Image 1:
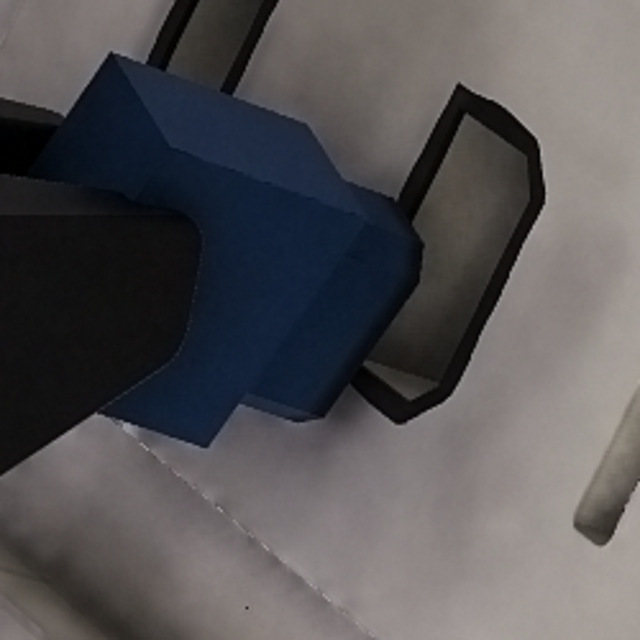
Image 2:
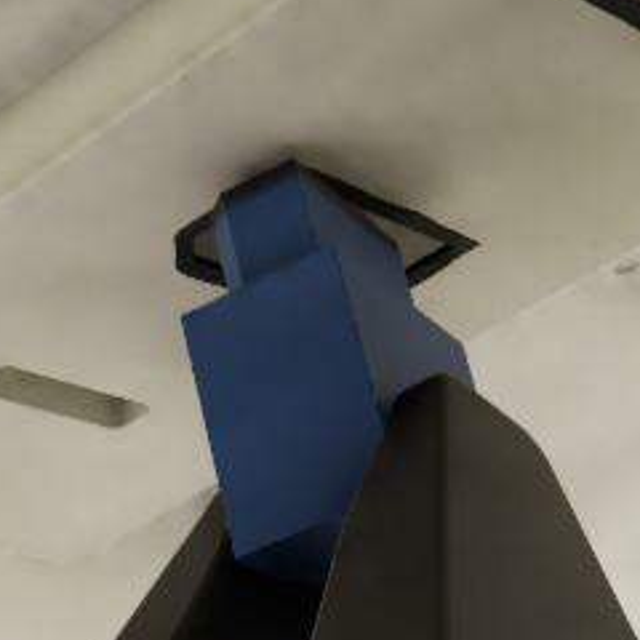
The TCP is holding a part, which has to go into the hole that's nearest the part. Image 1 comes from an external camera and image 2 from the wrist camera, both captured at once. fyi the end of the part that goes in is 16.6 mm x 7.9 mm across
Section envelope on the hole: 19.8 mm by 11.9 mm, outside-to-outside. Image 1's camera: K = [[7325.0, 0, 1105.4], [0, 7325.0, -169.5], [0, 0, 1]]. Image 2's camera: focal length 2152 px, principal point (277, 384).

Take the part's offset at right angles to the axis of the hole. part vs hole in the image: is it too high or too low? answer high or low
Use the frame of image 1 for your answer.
low
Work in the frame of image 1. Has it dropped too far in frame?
Yes
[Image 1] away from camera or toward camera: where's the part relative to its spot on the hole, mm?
away from camera, 5 mm
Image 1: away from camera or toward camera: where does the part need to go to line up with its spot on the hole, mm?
toward camera, 5 mm
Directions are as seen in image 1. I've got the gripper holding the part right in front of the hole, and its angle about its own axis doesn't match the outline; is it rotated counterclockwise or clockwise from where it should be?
It's rotated 14° clockwise from where it should be.
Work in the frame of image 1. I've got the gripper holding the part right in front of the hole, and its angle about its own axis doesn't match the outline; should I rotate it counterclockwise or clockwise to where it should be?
Rotate it 14° counterclockwise.
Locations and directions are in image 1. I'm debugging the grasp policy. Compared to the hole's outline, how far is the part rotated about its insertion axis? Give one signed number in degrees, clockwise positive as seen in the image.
14°
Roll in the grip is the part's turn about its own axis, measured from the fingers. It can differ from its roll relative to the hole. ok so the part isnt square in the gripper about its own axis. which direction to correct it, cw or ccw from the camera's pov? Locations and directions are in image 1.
ccw
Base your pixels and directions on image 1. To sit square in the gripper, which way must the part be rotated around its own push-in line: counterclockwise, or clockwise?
It must be rotated counterclockwise, by 13 degrees.
